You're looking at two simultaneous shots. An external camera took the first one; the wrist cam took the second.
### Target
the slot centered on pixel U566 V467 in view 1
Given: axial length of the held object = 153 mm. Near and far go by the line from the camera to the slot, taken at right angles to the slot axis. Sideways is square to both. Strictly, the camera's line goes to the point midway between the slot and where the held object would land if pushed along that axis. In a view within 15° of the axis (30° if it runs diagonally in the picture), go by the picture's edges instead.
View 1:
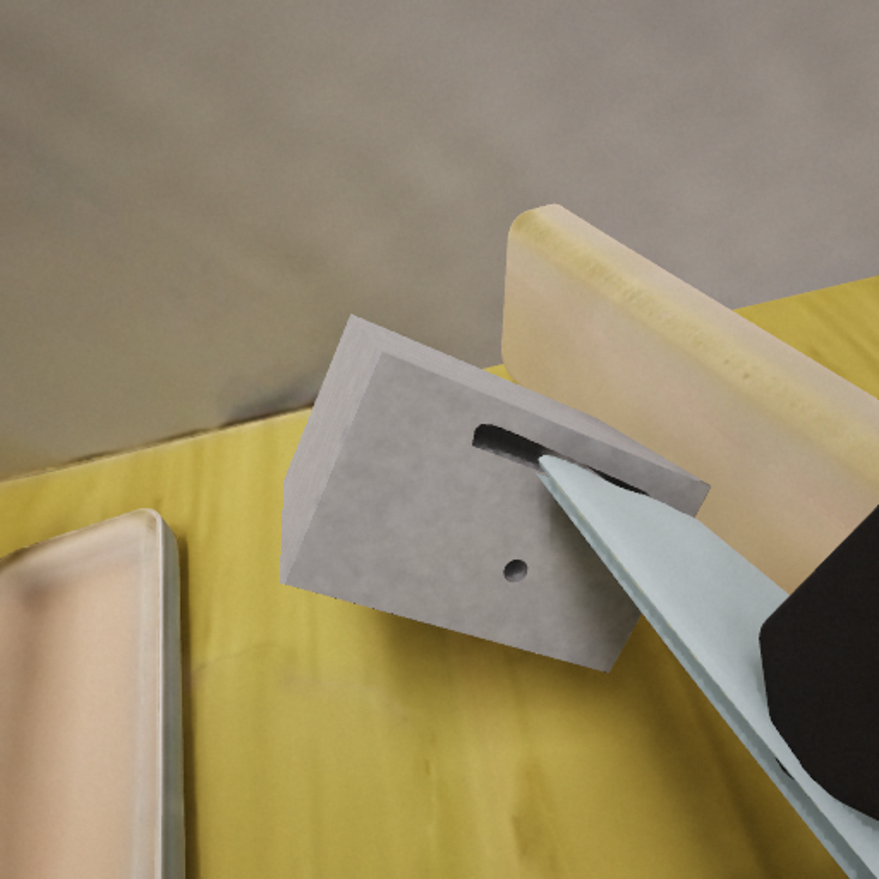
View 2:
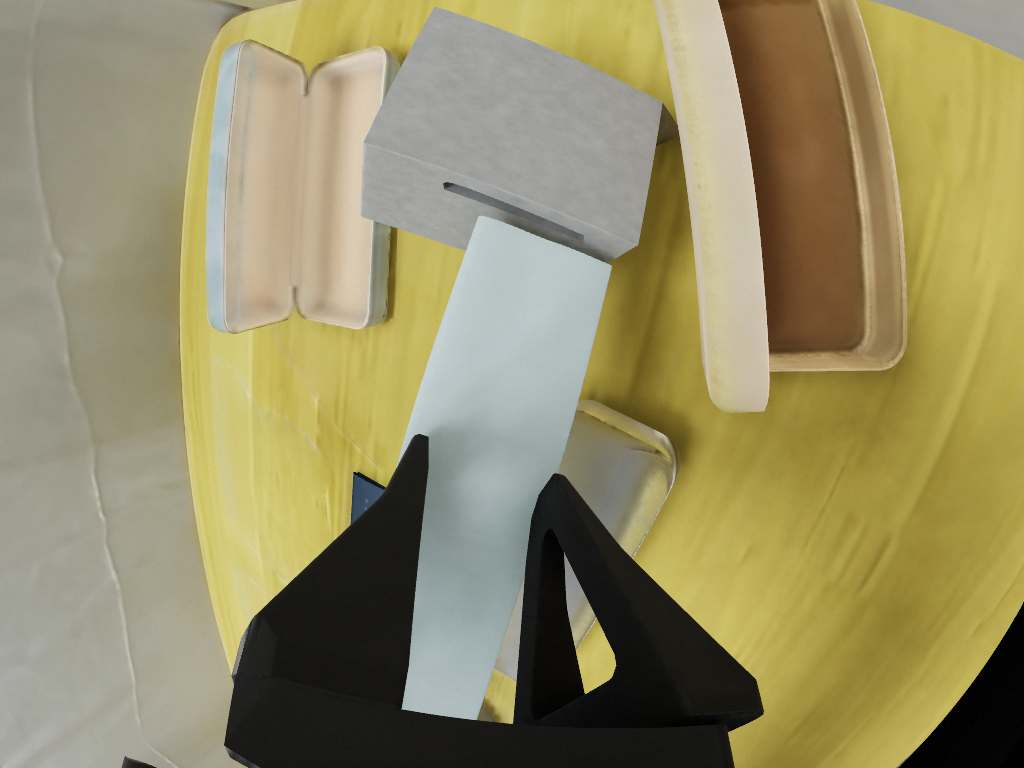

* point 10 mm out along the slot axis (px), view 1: x=587, y=485
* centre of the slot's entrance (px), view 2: x=516, y=210
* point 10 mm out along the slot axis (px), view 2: x=507, y=241
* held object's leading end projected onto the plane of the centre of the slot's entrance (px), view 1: x=611, y=484
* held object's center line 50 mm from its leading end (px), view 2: x=499, y=411
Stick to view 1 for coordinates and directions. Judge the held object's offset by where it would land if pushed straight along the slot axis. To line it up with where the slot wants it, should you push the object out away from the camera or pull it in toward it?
Pull in
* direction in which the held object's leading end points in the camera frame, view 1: [-0.18, -0.36, 0.92]
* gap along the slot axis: 5 mm
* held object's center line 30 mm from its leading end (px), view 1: x=705, y=573
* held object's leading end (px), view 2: x=549, y=240
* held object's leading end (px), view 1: x=623, y=493
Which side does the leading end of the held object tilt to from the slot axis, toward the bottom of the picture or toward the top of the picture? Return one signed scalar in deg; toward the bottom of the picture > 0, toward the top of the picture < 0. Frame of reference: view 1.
-4.0
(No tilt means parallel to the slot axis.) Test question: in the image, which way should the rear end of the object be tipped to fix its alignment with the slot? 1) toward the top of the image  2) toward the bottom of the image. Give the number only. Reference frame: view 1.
1
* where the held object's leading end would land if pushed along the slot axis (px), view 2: x=553, y=224
